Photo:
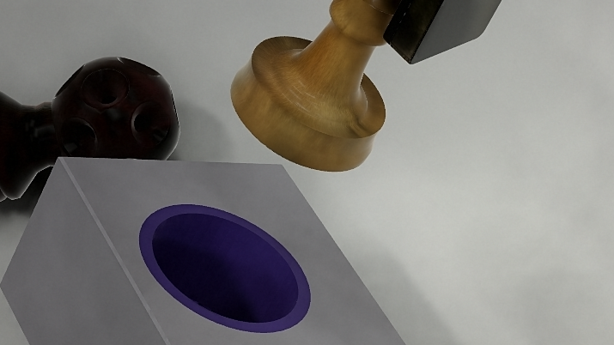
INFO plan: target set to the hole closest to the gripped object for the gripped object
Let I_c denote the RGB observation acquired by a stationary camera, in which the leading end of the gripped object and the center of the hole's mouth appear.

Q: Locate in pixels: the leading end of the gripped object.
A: (299, 120)
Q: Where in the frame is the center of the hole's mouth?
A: (226, 266)
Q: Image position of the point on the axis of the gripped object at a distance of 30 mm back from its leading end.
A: (368, 4)
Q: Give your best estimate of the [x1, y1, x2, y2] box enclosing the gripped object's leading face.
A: [228, 68, 368, 175]
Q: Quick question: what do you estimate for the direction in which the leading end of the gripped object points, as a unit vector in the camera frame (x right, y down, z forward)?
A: [-0.46, 0.67, 0.58]
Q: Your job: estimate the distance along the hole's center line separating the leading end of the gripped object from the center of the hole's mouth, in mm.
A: 36 mm
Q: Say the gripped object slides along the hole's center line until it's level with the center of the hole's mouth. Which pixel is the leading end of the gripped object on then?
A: (226, 253)
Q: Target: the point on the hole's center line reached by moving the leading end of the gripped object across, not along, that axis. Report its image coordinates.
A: (300, 133)
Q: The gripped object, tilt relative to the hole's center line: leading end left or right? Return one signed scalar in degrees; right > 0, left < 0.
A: -1
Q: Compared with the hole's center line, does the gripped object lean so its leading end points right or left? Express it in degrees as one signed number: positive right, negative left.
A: -1
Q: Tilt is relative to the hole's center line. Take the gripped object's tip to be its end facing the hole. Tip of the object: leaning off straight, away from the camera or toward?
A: Away
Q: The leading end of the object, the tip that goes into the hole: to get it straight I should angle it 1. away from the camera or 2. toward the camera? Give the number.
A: 2
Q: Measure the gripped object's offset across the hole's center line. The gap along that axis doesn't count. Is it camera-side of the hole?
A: No.
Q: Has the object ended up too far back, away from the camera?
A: Yes
